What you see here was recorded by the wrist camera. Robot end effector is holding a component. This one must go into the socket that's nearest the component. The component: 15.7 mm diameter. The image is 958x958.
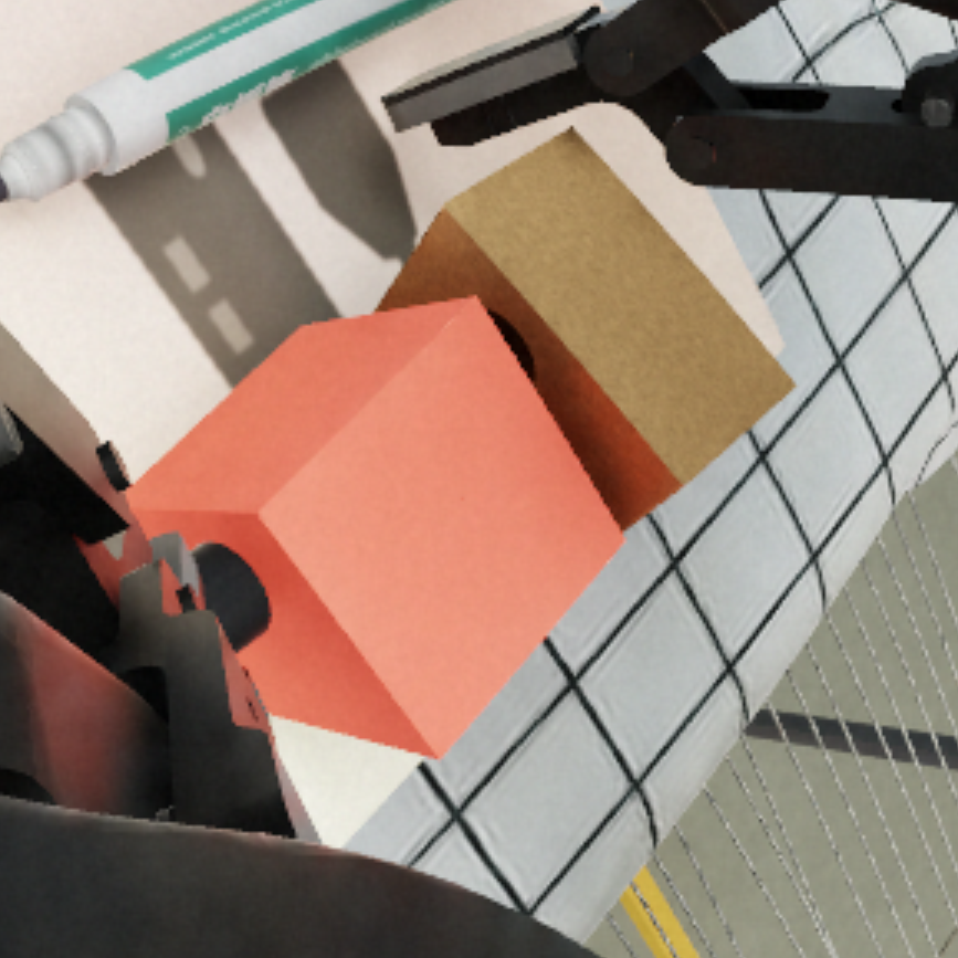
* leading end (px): (232, 588)
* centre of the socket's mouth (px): (495, 353)
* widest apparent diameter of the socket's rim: 106 px
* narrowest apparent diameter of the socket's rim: 61 px
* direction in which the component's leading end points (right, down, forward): [0.69, -0.52, 0.51]
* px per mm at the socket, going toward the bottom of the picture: 6.1
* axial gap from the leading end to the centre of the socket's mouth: 62.2 mm
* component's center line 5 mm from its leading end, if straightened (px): (205, 608)
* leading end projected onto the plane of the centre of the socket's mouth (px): (518, 376)

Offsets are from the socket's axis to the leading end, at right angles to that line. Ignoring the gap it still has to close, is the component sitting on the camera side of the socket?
Yes

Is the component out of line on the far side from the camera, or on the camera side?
On the camera side, 1.6 mm.

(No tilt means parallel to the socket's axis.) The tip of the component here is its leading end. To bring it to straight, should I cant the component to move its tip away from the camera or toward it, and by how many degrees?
Tip toward the camera, 9°

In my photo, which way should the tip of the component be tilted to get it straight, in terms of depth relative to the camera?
Toward the camera
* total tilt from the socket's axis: 9 degrees
